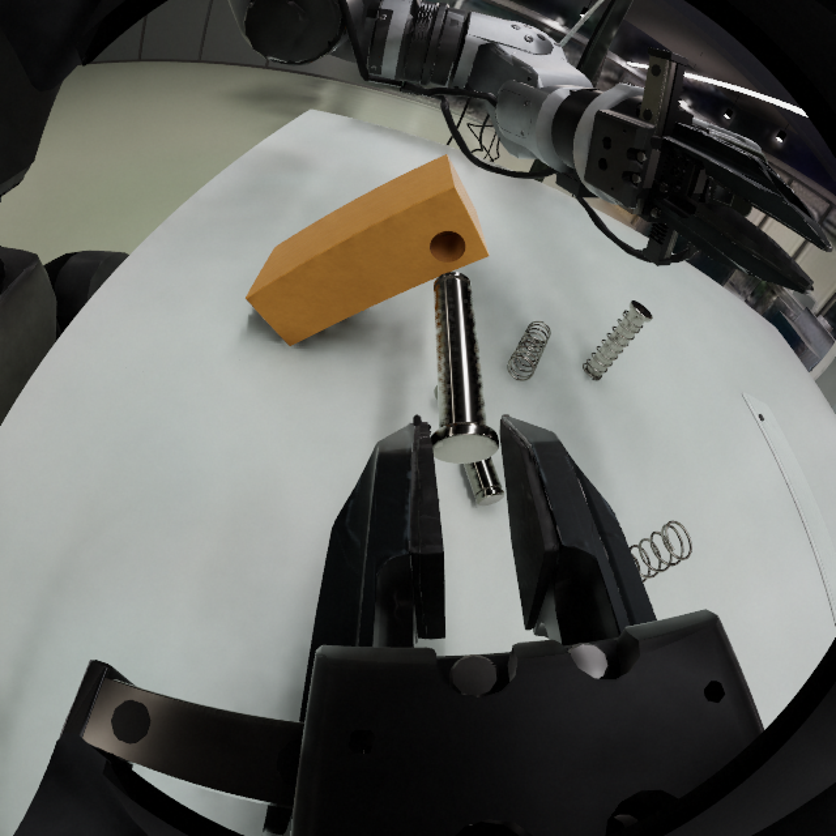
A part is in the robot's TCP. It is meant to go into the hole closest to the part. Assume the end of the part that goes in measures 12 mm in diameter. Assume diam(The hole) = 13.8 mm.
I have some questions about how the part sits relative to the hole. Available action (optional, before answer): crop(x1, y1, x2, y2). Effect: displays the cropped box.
crop(290, 180, 560, 450)
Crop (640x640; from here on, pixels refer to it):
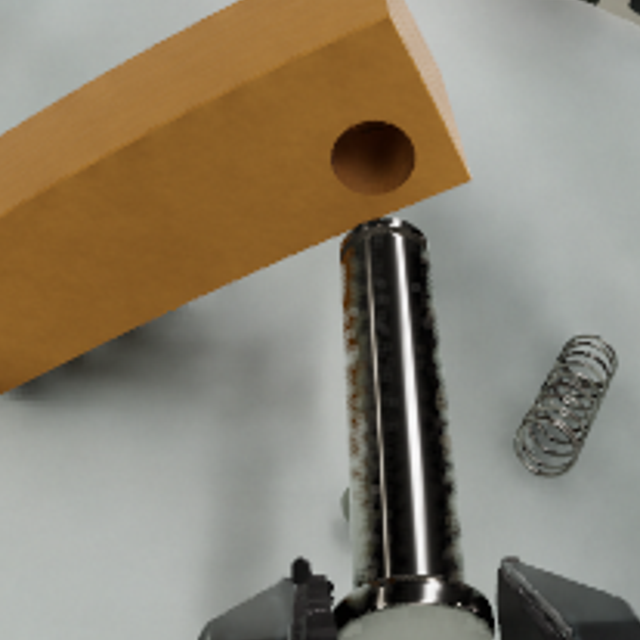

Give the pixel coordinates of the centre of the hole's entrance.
[373, 158]

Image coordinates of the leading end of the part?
[383, 248]

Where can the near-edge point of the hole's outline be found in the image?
[368, 120]

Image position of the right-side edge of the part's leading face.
[428, 244]

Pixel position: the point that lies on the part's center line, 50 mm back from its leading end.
[408, 572]

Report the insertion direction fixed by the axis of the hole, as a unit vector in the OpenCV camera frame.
[0.01, -0.77, 0.64]

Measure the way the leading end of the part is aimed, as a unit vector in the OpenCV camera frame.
[-0.01, -0.87, 0.49]

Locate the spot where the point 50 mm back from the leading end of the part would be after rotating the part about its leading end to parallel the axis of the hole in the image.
[410, 520]

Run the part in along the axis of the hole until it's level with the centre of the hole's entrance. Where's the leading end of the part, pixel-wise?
[372, 146]

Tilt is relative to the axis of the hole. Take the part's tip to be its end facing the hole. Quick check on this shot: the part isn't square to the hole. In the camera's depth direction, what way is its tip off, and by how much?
Toward the camera, 10°

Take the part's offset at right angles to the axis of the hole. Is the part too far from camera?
No

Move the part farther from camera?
Yes

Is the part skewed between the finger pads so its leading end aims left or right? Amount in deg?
0°
